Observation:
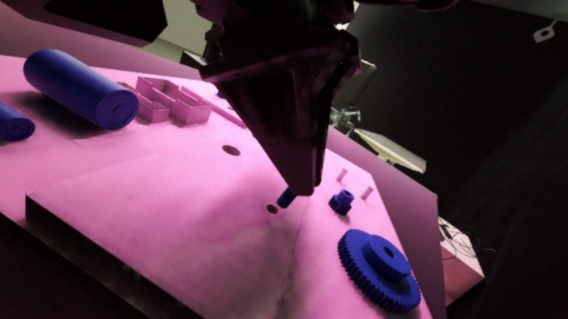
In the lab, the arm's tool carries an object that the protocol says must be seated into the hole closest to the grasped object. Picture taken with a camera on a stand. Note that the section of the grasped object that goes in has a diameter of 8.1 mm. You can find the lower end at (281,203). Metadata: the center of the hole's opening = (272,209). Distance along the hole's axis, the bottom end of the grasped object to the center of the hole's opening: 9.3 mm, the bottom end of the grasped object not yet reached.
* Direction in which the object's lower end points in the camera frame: [-0.55, 0.73, 0.41]
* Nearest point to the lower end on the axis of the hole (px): (278,199)
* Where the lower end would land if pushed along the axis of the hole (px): (275,214)
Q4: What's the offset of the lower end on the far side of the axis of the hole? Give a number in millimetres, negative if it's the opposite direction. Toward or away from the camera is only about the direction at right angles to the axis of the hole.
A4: -3.0
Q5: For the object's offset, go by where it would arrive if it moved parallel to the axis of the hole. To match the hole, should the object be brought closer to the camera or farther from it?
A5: Farther
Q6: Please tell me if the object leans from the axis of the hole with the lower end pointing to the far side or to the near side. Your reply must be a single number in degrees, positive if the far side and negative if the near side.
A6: 2
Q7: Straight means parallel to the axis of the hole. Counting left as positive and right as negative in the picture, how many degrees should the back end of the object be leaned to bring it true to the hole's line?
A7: 7°
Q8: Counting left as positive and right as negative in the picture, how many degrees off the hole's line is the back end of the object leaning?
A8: -7°
